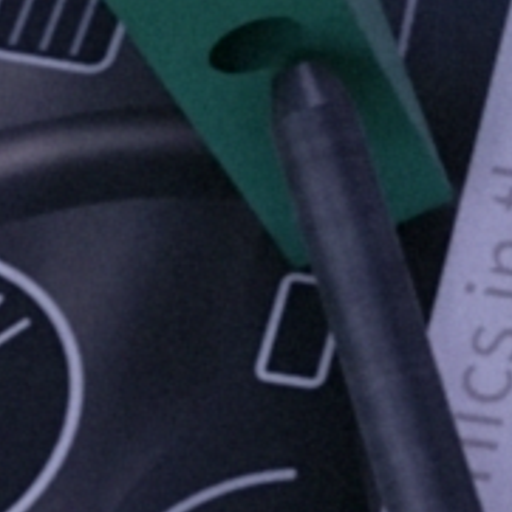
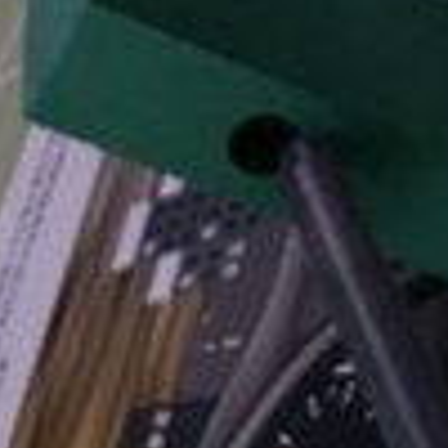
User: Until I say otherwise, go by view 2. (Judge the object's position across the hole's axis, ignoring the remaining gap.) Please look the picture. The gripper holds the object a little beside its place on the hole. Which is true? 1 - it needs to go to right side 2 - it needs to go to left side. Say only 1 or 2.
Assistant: 2
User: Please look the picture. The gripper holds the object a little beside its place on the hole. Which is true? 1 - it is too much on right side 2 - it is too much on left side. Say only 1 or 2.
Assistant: 1
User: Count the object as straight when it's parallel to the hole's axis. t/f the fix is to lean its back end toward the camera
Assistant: true
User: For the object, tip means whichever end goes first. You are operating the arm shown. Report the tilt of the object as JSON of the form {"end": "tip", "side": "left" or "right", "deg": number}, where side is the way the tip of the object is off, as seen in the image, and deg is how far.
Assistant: {"end": "tip", "side": "left", "deg": 8}
